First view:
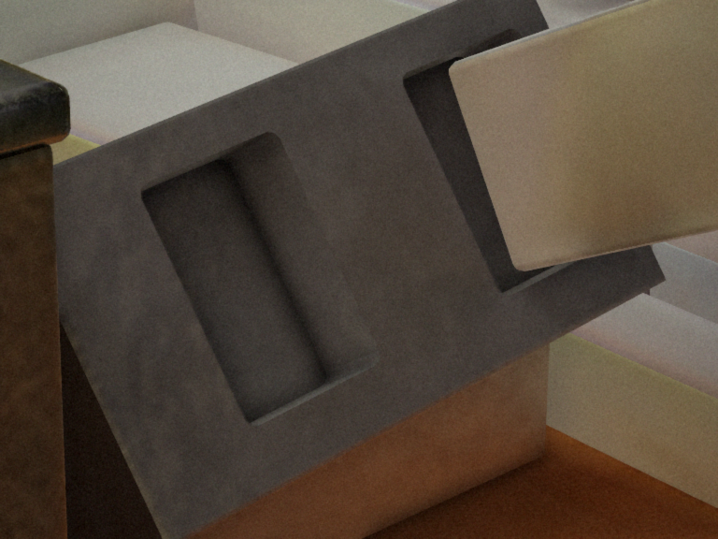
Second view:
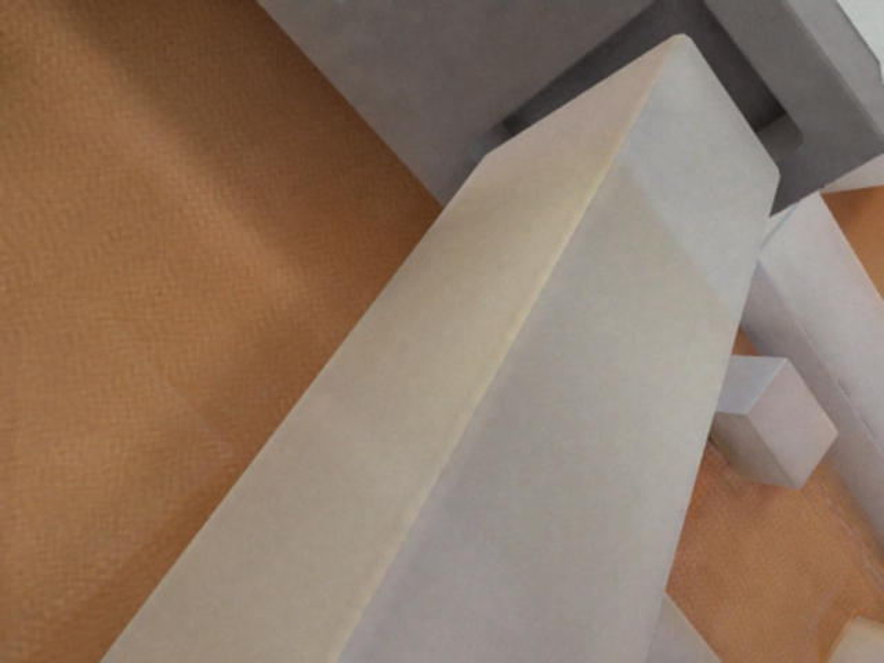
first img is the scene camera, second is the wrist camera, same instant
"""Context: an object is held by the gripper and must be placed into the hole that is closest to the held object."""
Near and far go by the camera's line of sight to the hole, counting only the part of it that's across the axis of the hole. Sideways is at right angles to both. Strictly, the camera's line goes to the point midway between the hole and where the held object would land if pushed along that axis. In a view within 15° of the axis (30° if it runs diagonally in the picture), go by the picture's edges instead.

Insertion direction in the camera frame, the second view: [0.30, -0.57, 0.77]
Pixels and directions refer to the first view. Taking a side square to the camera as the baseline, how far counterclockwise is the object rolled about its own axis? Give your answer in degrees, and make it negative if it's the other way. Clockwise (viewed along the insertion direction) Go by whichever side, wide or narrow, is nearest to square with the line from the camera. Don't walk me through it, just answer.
+4
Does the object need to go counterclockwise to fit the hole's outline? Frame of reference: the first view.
Yes
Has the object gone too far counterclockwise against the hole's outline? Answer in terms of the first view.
No
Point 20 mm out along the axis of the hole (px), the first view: (569, 132)
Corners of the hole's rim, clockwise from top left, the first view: (398, 75), (516, 25), (616, 240), (502, 299)
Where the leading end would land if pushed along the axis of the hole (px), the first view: (512, 158)
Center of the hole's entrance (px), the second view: (626, 145)
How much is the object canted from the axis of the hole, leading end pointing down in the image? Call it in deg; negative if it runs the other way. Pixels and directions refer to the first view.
-6
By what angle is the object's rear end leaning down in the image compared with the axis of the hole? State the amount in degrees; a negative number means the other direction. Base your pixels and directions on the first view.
+6
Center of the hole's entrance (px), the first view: (509, 159)
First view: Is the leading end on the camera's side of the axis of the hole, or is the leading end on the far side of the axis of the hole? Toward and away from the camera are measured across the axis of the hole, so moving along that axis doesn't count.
Far side
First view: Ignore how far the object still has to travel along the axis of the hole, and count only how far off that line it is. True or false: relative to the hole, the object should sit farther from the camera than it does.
False
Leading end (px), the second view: (624, 163)
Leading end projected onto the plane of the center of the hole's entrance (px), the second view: (629, 149)
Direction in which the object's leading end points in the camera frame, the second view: [0.38, -0.59, 0.71]
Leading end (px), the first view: (529, 151)
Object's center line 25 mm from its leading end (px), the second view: (584, 239)
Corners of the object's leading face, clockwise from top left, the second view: (483, 155), (686, 25), (784, 172), (574, 273)
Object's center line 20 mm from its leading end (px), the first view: (592, 133)
